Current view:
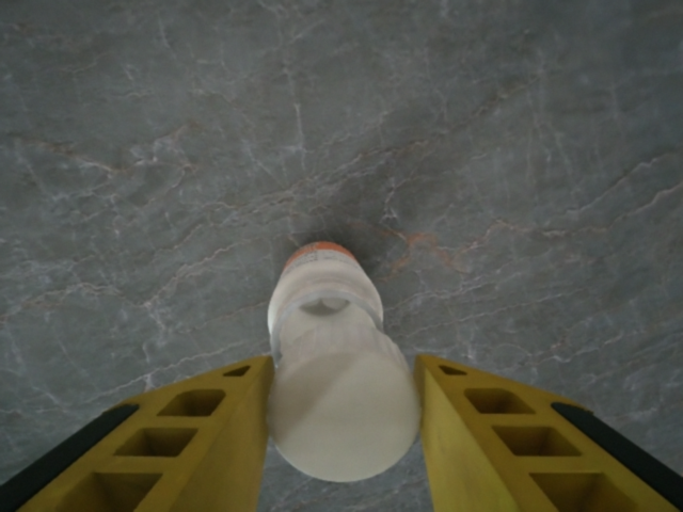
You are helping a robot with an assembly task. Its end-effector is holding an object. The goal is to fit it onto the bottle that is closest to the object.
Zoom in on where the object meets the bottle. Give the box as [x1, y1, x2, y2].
[210, 230, 490, 510]
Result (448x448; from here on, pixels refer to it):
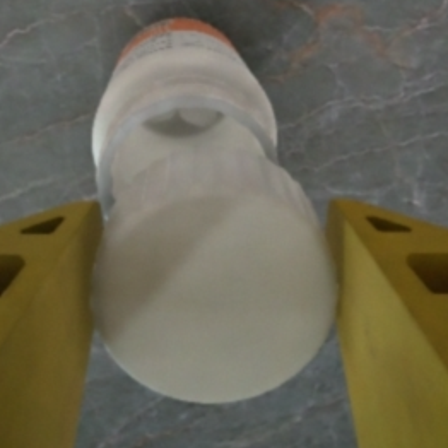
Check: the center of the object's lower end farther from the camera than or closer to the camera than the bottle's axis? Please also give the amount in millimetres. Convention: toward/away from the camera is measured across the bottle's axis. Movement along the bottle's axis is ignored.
farther, 12 mm
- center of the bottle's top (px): (190, 184)
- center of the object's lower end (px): (212, 246)
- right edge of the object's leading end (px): (319, 235)
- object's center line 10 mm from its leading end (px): (213, 281)
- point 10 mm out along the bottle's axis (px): (192, 211)
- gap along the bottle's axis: 3 mm
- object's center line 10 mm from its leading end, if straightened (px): (216, 280)
